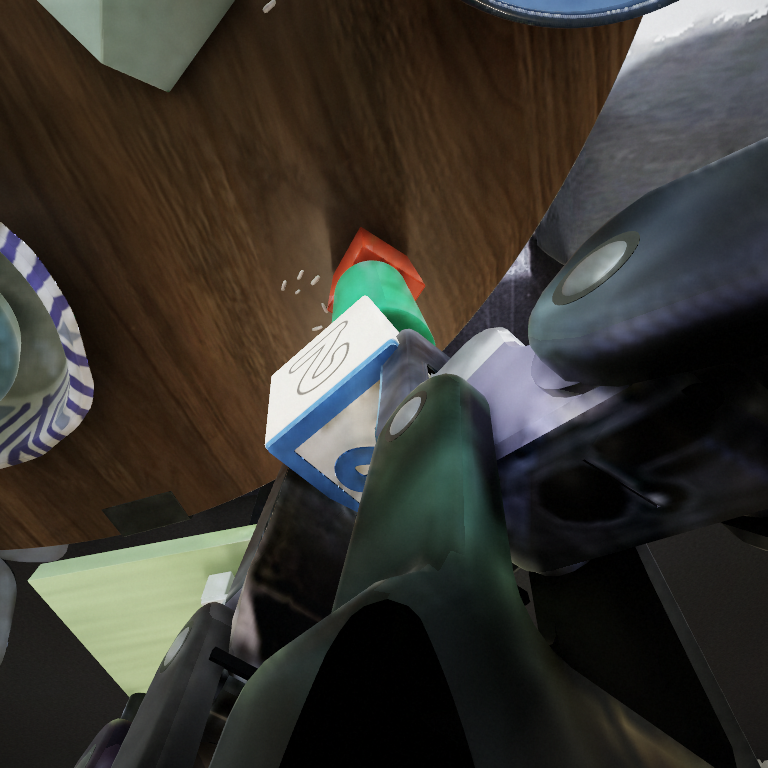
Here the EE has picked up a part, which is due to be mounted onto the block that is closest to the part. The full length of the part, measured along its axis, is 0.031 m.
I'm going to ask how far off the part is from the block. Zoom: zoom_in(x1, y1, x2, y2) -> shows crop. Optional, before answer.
zoom_in(200, 210, 510, 520)
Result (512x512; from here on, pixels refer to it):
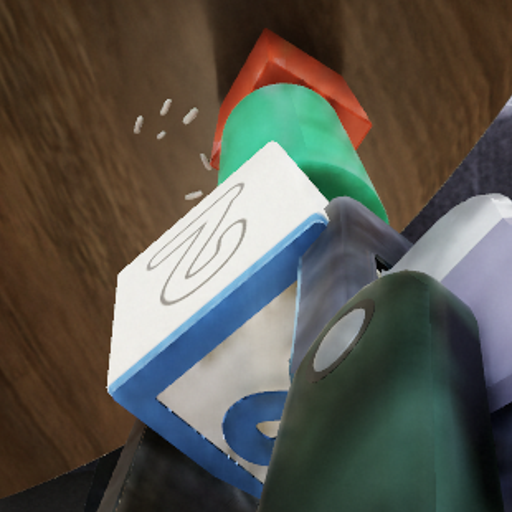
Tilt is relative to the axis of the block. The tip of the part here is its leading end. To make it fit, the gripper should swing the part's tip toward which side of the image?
Right
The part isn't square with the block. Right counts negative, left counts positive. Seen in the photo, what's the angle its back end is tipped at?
-7°
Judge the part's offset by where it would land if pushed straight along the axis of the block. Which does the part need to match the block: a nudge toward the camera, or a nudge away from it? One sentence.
It needs a nudge toward the camera.
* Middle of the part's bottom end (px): (260, 276)
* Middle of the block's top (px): (302, 250)
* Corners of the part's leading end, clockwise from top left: (115, 274), (272, 136), (393, 277), (250, 393)
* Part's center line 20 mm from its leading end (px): (282, 341)
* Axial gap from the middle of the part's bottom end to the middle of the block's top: 4.9 mm
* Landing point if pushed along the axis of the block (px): (260, 262)
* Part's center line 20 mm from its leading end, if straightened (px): (262, 345)
